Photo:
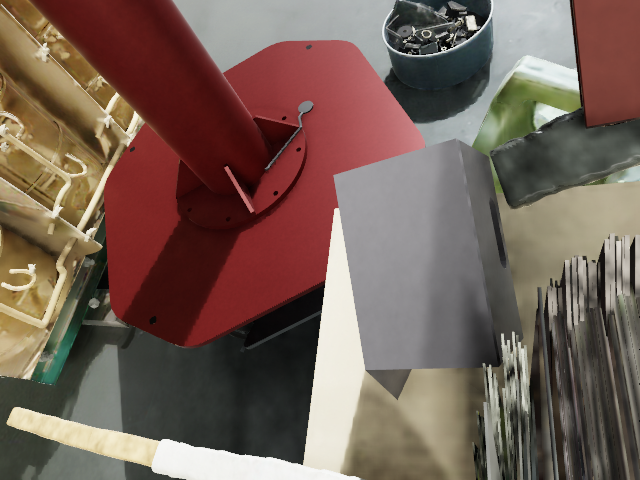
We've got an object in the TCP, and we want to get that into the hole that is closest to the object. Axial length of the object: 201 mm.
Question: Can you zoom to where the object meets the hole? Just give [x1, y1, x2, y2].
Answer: [330, 50, 640, 360]
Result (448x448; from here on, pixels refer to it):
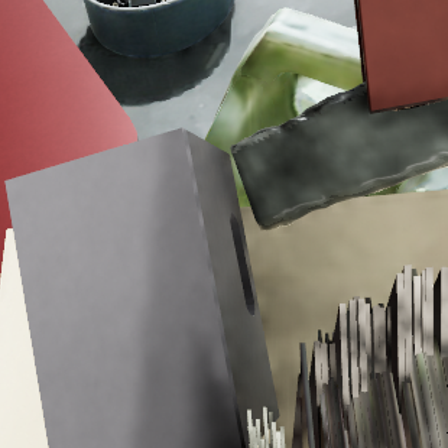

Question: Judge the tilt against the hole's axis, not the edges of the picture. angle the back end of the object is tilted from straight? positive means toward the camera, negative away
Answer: -5°

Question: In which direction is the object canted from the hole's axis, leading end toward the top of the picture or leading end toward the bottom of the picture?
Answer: Down

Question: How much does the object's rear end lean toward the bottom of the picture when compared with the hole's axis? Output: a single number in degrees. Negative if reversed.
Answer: -9
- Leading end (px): (243, 189)
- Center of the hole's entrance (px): (242, 264)
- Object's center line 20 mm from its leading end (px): (336, 152)
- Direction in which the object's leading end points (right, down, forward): [-0.82, 0.34, 0.47]
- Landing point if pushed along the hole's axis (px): (229, 193)
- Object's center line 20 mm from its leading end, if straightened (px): (340, 166)
